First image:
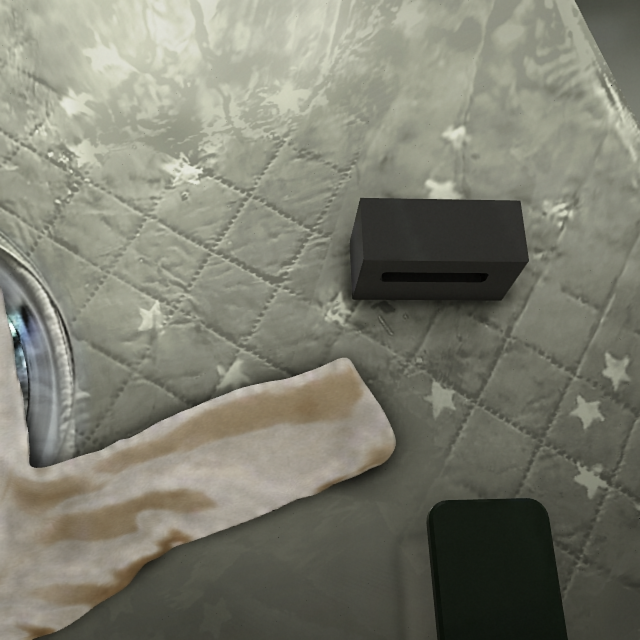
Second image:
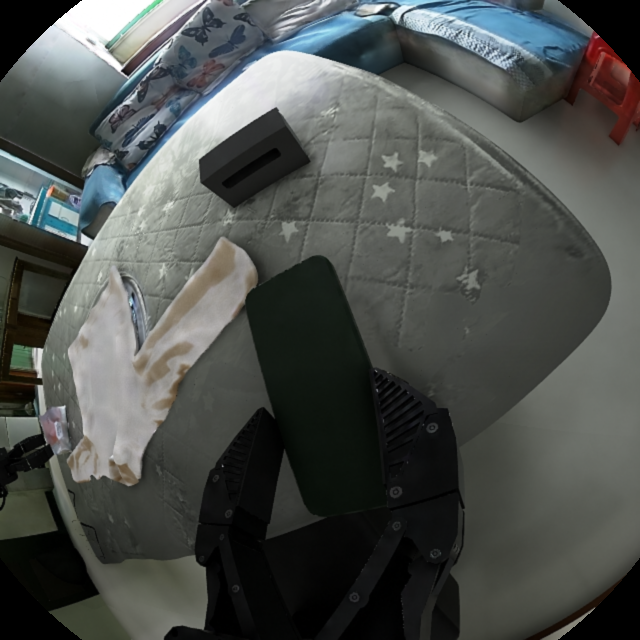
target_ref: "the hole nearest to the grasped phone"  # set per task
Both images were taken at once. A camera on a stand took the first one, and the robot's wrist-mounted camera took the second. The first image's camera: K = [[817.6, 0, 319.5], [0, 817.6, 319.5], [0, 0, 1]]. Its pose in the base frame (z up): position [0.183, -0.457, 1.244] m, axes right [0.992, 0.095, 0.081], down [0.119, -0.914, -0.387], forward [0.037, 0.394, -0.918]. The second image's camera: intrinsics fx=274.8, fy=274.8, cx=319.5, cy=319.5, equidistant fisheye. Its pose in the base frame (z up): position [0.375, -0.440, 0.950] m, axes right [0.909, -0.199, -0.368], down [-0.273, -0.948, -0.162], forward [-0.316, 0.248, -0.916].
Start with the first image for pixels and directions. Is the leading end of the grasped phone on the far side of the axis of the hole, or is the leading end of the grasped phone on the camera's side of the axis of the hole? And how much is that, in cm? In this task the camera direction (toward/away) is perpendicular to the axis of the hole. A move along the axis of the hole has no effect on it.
camera's side, 1.99 cm
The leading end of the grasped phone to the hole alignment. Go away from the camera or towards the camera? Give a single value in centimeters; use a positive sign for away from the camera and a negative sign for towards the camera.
+1.99
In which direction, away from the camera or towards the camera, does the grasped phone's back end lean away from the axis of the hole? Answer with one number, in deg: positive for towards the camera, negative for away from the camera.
+1
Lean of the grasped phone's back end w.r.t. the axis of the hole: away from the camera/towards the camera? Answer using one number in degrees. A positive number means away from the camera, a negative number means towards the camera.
-1
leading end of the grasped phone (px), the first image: (485, 500)
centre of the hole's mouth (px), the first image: (434, 277)
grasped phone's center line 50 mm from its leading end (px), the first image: (497, 595)
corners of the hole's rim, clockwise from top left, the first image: (382, 272), (489, 273), (484, 282), (379, 281)
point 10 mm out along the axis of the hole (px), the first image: (435, 291)
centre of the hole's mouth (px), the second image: (250, 168)
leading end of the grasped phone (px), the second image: (283, 274)
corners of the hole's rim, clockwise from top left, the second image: (220, 183), (275, 146), (282, 155), (228, 189)
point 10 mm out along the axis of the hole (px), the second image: (252, 174)
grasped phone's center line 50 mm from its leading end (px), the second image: (304, 343)
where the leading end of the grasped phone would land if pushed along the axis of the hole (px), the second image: (247, 149)
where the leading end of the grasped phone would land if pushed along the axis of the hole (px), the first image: (459, 261)
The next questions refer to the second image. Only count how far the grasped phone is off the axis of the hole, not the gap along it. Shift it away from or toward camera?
Away
